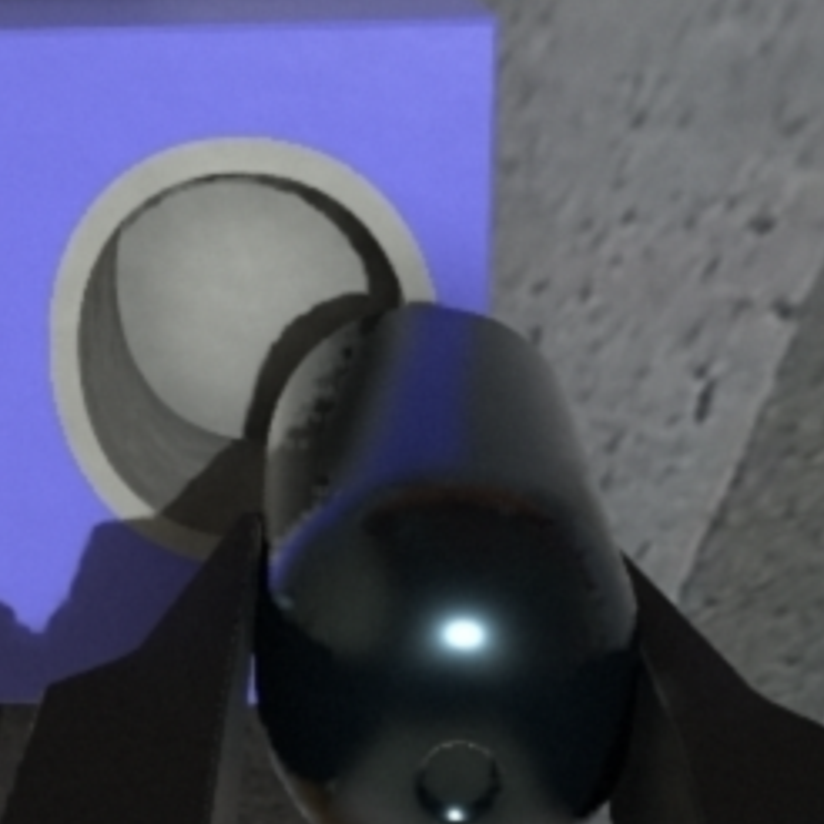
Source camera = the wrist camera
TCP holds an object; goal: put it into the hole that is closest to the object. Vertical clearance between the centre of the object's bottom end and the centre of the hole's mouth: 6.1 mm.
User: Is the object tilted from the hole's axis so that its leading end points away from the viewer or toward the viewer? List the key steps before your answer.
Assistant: If it were straight, the object would be seen about 27° from end-on
It's seen about 32° from end-on
Its back end leans 32 - 27 = 5° away from the viewer, so its leading end points toward the viewer
So: Toward

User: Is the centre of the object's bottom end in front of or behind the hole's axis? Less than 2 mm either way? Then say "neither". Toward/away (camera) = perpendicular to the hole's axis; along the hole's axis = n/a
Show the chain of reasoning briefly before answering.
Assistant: Leading end at (421, 473), hole at (244, 365)
Gap along the axis ≈ 6.1 mm
Pushed straight in, it lands at (417, 447)
Its miss has a component of 82.2 px away from the viewer
Scale that way ≈ 8.77 px/mm
Offset = 82.2 / 8.77 = 9.4 mm
So: Behind

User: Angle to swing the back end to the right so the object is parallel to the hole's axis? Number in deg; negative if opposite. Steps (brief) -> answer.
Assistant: Leading end at (421, 473)
30 mm back along its center line: (445, 673)
If it were straight, that would be at (447, 648)
The difference has a component of 1.1 px to the left
At about 12.77 px/mm, that's 1.1 / 12.77 = 0.1 mm
Its back end leans asin(0.1 / 30) = 0° that way
So: 0
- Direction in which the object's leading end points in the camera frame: [0.05, -0.41, 0.91]
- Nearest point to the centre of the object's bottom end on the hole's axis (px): (240, 388)
